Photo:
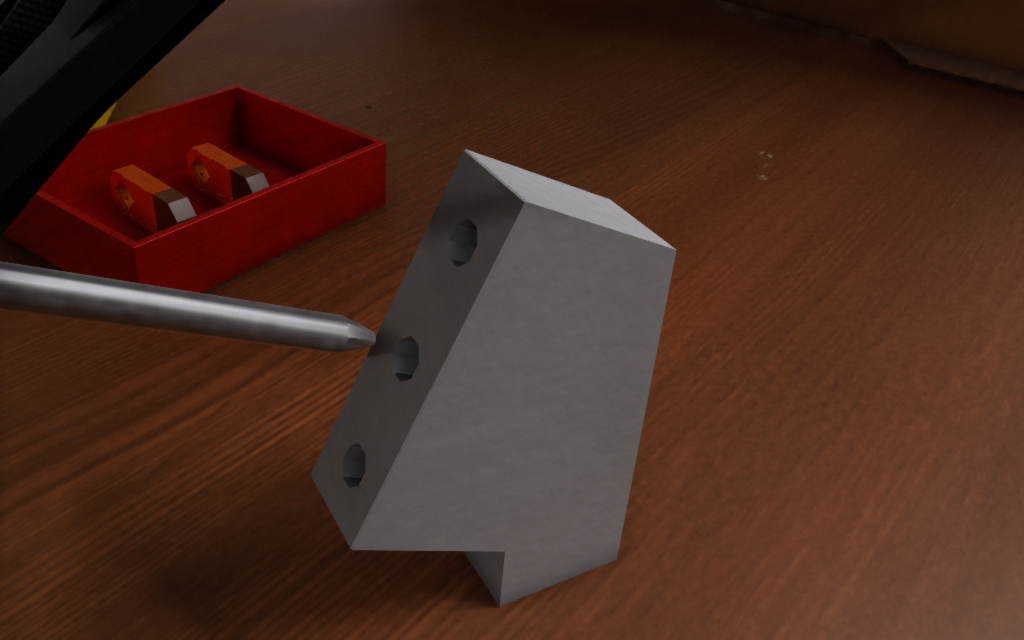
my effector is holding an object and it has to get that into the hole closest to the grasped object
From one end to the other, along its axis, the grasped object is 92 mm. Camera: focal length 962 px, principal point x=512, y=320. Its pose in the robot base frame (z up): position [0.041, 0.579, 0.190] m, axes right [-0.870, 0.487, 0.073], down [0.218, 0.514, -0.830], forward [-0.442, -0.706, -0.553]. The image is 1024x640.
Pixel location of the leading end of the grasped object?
x=373, y=339

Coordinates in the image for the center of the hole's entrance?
x=405, y=358

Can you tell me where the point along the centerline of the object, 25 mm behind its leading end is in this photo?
x=250, y=321

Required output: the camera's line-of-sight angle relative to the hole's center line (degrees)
56.2°

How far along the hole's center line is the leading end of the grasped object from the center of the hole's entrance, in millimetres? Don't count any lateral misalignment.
13 mm

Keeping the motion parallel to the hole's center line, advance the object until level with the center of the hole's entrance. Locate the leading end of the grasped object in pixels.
x=428, y=348

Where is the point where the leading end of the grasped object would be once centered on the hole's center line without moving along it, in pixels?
x=351, y=350

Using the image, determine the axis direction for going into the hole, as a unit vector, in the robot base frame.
[-0.90, 0.00, -0.43]

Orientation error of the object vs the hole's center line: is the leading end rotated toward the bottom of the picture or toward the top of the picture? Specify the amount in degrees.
Up, 1.5°

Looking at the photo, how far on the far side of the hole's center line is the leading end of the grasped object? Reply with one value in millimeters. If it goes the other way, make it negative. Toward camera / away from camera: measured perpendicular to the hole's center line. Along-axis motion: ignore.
-7

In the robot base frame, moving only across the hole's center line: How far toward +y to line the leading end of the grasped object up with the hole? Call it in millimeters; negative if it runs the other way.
-5
